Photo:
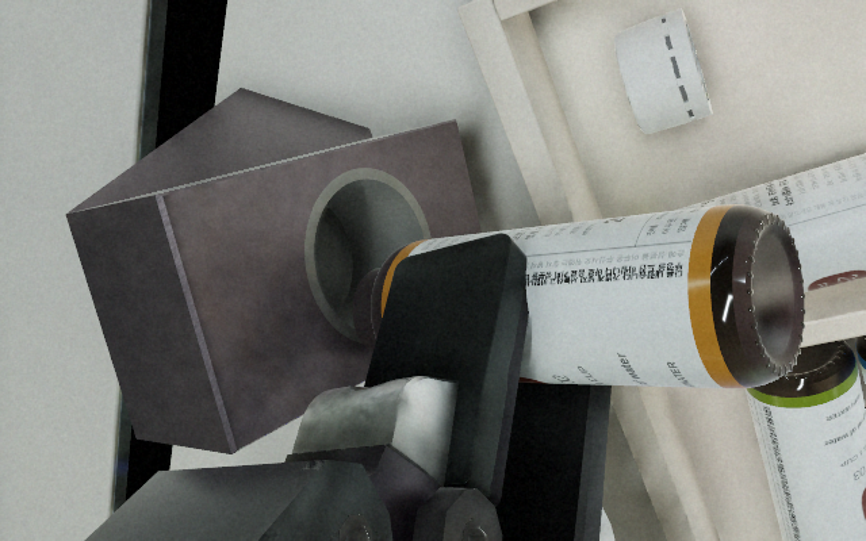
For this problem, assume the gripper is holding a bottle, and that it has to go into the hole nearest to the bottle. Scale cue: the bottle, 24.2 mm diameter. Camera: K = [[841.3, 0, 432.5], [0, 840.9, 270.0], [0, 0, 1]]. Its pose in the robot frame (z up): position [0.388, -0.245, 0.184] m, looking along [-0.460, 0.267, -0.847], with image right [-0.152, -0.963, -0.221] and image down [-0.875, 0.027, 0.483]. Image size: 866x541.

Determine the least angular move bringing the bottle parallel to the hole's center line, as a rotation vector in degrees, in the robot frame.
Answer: [-2, 0, 0]
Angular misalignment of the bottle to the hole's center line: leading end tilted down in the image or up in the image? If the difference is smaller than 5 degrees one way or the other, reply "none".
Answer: none
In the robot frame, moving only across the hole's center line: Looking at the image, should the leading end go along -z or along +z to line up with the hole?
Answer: -z
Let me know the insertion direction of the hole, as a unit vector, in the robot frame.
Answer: [-0.24, 0.89, -0.38]
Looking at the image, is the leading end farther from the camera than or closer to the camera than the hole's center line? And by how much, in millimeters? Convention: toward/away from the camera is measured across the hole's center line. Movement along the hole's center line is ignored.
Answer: 0.5 mm closer
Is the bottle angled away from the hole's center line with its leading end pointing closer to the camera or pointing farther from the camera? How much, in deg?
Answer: 1 degree closer
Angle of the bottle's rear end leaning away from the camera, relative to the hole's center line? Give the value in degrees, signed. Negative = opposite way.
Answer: 1
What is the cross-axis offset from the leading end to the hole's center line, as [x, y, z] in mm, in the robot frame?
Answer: [8.8, 0.1, -5.3]
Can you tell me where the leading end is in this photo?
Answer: (384, 311)
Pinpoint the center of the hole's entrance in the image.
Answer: (374, 256)
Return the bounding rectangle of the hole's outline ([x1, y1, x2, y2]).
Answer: [314, 179, 426, 333]
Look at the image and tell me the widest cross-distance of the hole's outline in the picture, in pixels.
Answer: 154
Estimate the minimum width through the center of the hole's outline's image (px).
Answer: 111
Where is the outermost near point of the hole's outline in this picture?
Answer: (314, 257)
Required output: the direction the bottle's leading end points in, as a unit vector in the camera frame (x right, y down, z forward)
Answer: [-0.75, 0.06, 0.65]
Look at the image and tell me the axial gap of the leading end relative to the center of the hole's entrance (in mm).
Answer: 2.4
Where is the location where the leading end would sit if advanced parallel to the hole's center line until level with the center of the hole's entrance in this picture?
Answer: (375, 311)
